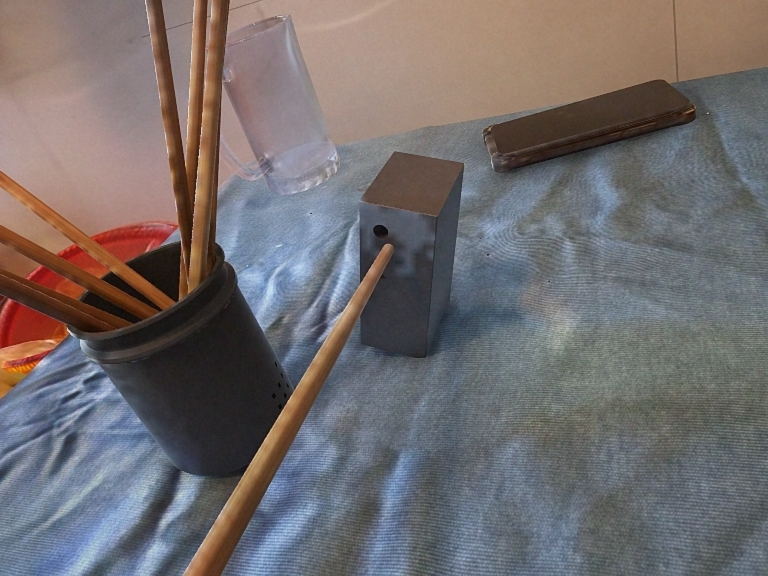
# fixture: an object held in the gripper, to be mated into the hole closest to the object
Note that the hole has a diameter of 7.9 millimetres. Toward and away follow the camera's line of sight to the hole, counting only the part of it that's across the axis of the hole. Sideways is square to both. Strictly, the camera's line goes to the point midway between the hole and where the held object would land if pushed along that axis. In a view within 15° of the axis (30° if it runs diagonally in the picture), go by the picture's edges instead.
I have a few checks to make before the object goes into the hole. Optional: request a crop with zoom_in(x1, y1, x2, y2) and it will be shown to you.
zoom_in(350, 220, 450, 320)
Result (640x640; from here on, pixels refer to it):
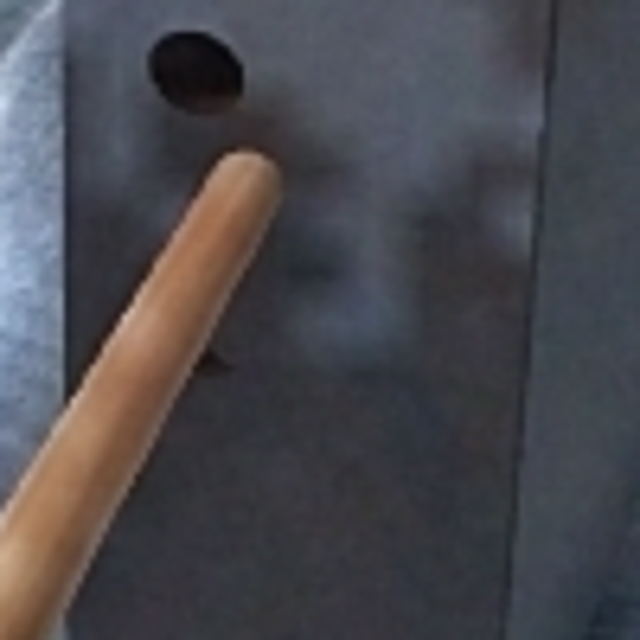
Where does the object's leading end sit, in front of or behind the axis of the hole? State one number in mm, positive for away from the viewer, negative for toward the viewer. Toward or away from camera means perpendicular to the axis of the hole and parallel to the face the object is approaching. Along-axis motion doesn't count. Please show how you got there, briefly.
Leading end at x=251, y=178, hole at x=196, y=73
Gap along the axis ≈ 2.6 mm
Pushed straight in, it lands at x=261, y=160
Its miss has a component of 41.4 px away from the viewer
Scale that way ≈ 9.99 px/mm
Offset = 41.4 / 9.99 = 4.1 mm
So: 4.1
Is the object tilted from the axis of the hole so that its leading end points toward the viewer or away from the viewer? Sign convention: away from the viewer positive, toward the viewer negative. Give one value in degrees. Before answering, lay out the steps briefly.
If it were straight, the object would be seen about 39° from end-on
It's seen about 27° from end-on
Its back end leans 39 - 27 = 12° toward the viewer, so its leading end points away from the viewer
So: 12
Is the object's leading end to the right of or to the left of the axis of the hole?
right
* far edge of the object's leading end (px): x=234, y=206
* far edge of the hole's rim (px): x=176, y=108
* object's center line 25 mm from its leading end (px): x=174, y=312
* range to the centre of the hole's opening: 31.5 cm
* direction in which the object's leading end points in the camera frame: [0.23, -0.45, 0.86]
